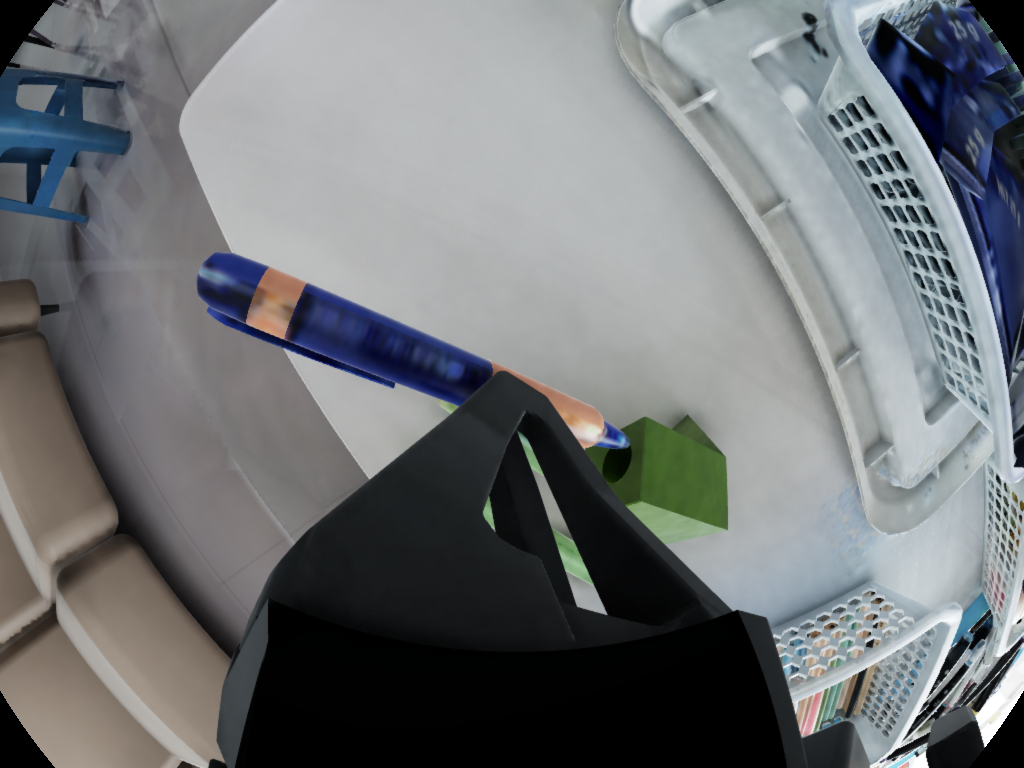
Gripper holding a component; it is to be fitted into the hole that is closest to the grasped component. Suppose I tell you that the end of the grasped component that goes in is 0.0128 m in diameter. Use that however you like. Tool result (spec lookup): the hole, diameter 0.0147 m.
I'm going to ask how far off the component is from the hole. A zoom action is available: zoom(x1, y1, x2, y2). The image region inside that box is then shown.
zoom(500, 340, 680, 520)
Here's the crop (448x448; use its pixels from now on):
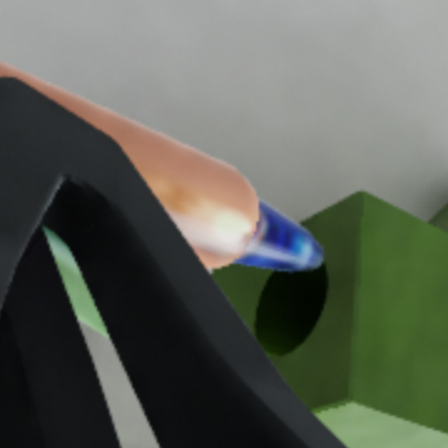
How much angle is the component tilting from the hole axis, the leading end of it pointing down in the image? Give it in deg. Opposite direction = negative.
-2
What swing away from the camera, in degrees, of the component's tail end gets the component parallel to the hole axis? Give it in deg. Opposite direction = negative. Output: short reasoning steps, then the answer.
Leading end at [314, 257]
20 mm back along its center line: [201, 213]
If it were straight, that would be at [186, 200]
The difference has a component of 16.0 px closer to the camera
At about 4.01 px/mm, that's 16.0 / 4.01 = 4.0 mm
Its tail end leans asin(4.0 / 20) = 12° that way, so its leading end points farther from the camera
So: 12
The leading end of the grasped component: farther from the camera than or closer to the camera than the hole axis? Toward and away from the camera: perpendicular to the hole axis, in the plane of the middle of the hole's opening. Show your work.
Leading end at [314, 257], hole at [290, 302]
Gap along the axis ≈ 2.8 mm
Pushed straight in, it lands at [331, 264]
Its miss has a component of 22.5 px closer to the camera
Scale that way ≈ 4.42 px/mm
Offset = 22.5 / 4.42 = 5.1 mm
So: Closer
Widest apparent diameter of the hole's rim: 113 px
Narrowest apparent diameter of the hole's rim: 63 px
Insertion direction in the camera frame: [0.87, 0.39, 0.29]
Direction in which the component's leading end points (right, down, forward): [0.81, 0.33, 0.48]
